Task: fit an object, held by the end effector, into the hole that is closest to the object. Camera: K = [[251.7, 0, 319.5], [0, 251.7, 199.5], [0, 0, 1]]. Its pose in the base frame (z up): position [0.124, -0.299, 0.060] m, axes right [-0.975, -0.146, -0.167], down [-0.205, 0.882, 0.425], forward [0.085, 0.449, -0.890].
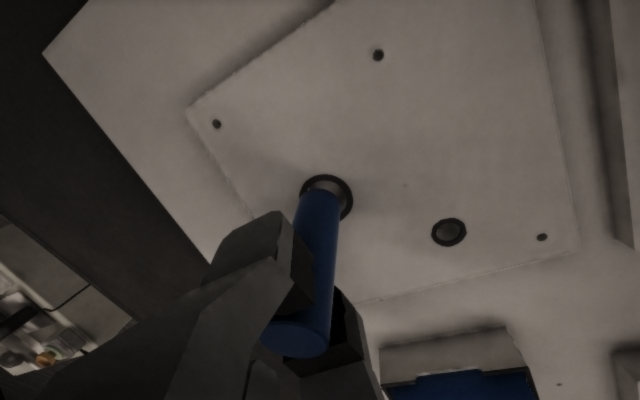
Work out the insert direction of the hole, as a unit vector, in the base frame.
[0.00, 0.00, -1.00]
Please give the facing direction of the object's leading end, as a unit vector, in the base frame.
[0.07, -0.17, -0.98]
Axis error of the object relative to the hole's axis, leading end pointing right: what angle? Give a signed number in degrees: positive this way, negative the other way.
-6
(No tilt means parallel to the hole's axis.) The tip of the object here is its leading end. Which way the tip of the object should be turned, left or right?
It should be turned to the right.
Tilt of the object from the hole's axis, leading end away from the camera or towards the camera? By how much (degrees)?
9° towards
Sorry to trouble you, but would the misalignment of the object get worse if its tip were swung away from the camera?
No
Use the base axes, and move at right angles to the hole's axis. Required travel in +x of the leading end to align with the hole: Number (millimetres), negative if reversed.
-1.5
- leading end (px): (319, 205)
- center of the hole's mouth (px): (325, 200)
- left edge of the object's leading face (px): (299, 199)
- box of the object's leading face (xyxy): [299, 187, 340, 221]
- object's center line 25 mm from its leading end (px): (309, 254)
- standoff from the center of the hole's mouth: 5.4 mm
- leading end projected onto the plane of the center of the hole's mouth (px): (321, 199)
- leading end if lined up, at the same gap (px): (323, 206)
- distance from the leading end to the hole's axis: 1.5 mm
